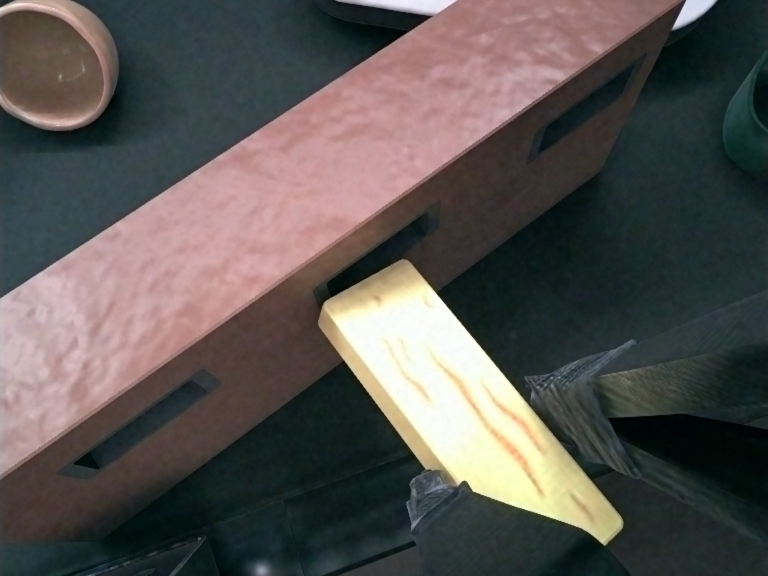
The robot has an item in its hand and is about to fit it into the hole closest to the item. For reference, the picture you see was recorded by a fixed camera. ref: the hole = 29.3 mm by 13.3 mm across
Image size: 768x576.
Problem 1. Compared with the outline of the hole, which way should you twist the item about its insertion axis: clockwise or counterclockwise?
Twist it counterclockwise.
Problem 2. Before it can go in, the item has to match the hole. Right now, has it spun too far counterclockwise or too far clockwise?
clockwise
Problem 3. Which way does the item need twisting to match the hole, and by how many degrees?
Counterclockwise, 19°
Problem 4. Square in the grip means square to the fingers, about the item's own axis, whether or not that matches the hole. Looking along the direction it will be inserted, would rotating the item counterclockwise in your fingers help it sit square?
Yes
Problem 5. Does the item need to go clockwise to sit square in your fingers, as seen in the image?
No
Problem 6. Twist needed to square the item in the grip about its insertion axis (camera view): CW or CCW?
CCW
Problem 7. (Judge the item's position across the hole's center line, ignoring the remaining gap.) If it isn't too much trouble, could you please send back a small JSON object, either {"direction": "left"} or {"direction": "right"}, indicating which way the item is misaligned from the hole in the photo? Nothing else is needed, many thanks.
{"direction": "left"}
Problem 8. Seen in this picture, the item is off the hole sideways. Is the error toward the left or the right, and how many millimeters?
Toward the left, 8.1 mm
